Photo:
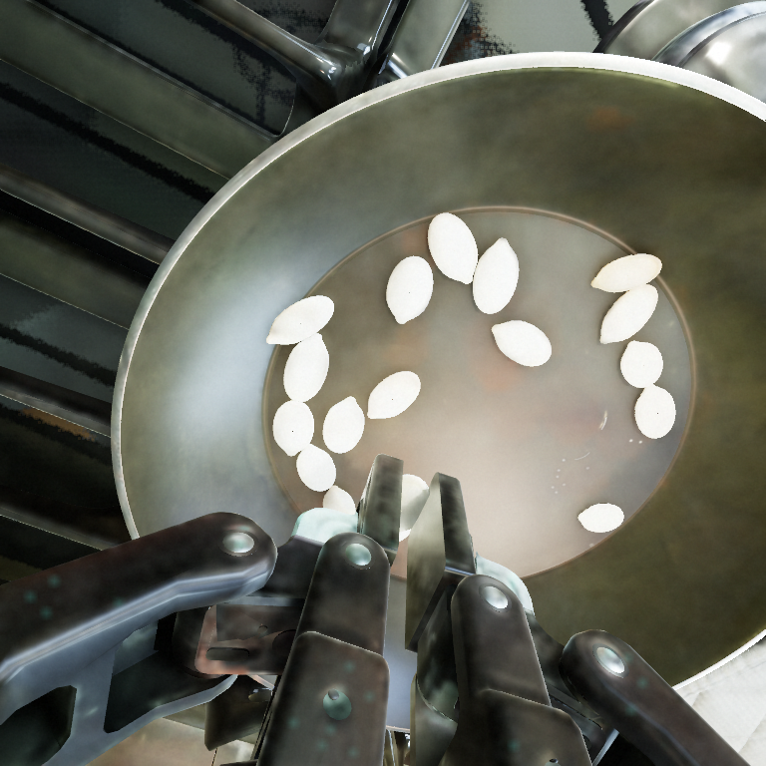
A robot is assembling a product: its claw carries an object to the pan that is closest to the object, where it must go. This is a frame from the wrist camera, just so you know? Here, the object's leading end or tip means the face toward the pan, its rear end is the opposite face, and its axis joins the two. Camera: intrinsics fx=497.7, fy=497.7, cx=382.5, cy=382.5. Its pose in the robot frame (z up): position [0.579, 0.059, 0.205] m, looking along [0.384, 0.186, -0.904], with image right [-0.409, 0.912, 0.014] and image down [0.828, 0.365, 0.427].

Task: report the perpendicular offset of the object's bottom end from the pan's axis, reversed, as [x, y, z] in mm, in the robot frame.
[-8.4, 25.8, 0.0]
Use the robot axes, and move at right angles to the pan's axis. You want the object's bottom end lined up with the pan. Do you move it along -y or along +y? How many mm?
26 mm +y
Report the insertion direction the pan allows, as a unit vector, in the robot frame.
[0.00, 0.00, -1.00]
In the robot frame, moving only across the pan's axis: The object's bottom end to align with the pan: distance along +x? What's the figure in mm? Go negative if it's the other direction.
-8
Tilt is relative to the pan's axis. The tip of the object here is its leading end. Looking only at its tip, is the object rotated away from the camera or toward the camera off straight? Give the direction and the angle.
Toward the camera, 6°
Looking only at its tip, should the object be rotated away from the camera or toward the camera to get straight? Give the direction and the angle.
Away from the camera, 6°
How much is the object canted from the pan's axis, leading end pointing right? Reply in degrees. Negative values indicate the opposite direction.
+11
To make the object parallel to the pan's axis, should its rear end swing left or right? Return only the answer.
Right
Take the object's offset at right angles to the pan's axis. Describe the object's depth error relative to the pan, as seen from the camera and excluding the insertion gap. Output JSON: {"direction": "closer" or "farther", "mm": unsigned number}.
{"direction": "closer", "mm": 9}
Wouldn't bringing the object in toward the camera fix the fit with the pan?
No
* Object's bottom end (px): (403, 499)
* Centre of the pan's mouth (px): (504, 501)
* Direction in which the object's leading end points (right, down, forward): [0.15, -0.55, 0.82]
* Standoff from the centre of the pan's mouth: 3 mm
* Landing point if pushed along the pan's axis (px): (403, 493)
